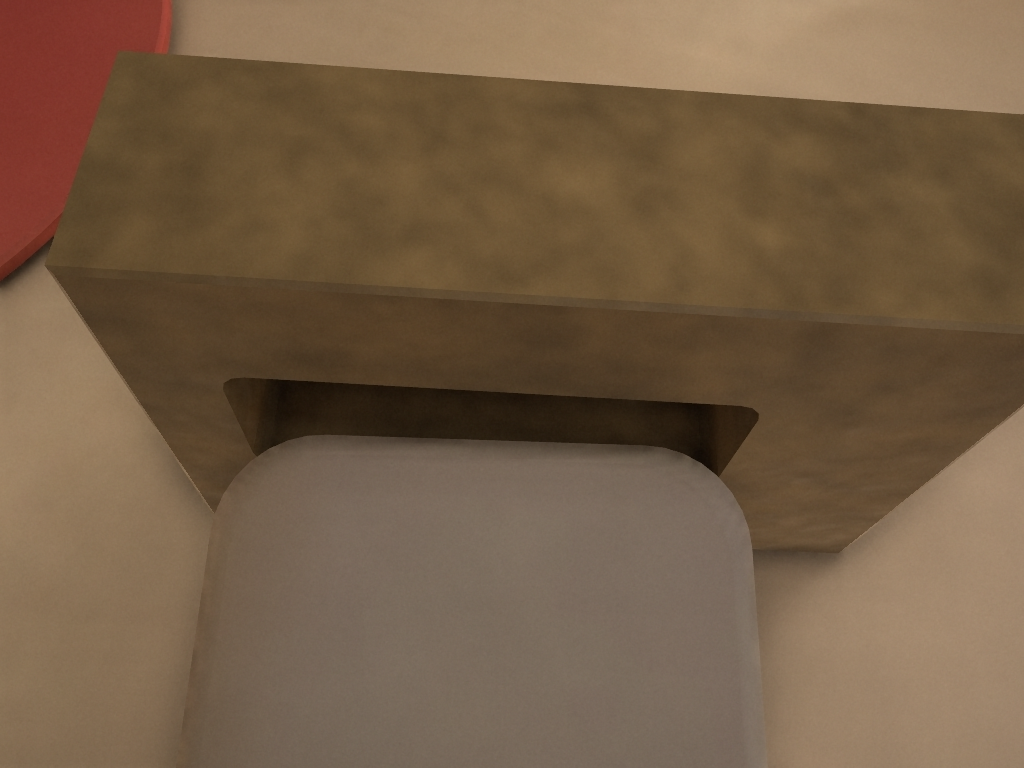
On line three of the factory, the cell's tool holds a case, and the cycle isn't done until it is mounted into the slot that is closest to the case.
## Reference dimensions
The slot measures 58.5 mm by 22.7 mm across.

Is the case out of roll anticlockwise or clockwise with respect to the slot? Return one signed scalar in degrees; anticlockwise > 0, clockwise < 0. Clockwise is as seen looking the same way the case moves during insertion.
1
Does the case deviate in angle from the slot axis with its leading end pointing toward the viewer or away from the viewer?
toward
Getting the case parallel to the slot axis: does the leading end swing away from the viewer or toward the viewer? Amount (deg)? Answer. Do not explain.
8° away
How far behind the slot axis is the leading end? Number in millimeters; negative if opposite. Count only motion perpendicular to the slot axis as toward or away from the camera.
-0.6
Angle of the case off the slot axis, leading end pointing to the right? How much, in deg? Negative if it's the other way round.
-1
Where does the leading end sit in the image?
(486, 459)
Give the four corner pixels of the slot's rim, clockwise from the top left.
(216, 375), (767, 407), (712, 486), (257, 461)
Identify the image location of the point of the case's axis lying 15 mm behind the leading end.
(481, 591)
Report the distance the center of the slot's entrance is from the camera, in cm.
10.5 cm
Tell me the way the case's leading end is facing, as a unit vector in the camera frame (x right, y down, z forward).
[0.03, -0.93, 0.36]
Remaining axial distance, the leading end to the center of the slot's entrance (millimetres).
3.1 mm
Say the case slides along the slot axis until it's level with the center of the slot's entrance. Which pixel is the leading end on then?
(488, 434)
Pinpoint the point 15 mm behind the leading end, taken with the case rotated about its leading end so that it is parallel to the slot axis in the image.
(480, 587)
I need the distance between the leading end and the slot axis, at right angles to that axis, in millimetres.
0.7
